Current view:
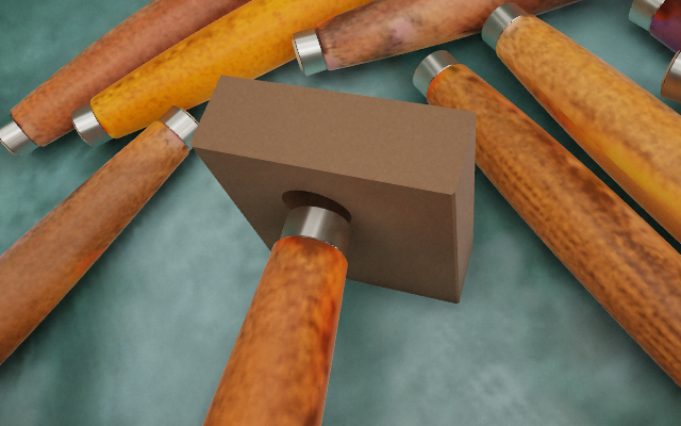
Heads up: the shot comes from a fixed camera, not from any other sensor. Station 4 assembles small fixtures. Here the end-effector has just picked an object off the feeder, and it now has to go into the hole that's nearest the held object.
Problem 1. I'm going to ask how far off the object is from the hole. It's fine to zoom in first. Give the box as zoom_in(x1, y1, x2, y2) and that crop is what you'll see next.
zoom_in(170, 56, 540, 426)
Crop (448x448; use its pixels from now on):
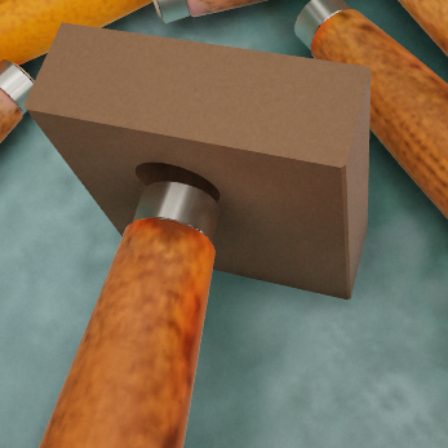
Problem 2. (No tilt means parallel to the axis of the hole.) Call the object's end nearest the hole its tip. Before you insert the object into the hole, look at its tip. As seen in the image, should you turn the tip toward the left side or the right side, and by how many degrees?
The right side, 3 degrees
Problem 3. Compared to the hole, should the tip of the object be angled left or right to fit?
Right.
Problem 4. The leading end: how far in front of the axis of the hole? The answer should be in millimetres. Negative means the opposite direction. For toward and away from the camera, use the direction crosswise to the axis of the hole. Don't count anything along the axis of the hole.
1
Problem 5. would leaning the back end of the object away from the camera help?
yes
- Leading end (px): (182, 197)
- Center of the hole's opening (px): (177, 184)
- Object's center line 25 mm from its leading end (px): (153, 302)
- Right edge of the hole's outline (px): (219, 198)
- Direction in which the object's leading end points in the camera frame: [0.22, -0.84, 0.50]
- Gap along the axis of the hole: 3 mm
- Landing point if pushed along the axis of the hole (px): (186, 186)
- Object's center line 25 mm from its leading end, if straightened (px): (145, 305)
